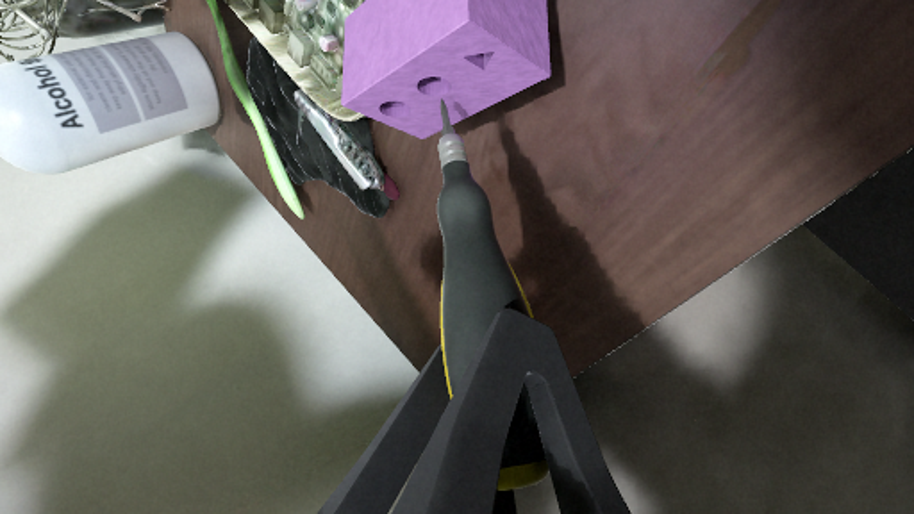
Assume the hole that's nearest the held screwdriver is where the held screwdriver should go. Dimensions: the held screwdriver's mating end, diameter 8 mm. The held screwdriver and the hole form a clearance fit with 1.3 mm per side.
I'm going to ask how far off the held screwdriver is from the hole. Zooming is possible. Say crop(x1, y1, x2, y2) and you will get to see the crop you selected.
crop(360, 20, 540, 200)
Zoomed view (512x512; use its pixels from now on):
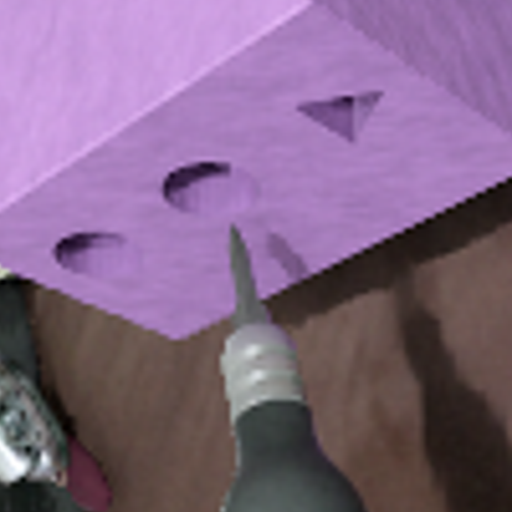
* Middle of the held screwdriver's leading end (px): (233, 226)
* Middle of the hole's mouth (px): (211, 190)
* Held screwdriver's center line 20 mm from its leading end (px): (264, 380)
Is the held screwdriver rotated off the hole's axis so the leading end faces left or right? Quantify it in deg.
9° left
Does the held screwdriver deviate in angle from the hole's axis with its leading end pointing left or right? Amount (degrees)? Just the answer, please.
9° left
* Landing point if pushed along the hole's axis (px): (233, 187)
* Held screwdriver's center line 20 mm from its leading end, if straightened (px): (234, 400)
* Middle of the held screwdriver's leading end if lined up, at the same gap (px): (211, 229)
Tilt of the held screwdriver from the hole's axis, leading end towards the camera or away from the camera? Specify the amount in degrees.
10° away
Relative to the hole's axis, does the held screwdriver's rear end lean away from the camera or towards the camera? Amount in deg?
10° towards
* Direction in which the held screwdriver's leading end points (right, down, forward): [-0.17, -0.90, 0.39]
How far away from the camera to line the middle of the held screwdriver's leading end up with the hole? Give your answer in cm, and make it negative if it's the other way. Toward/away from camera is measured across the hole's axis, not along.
0.07
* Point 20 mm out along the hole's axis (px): (210, 361)
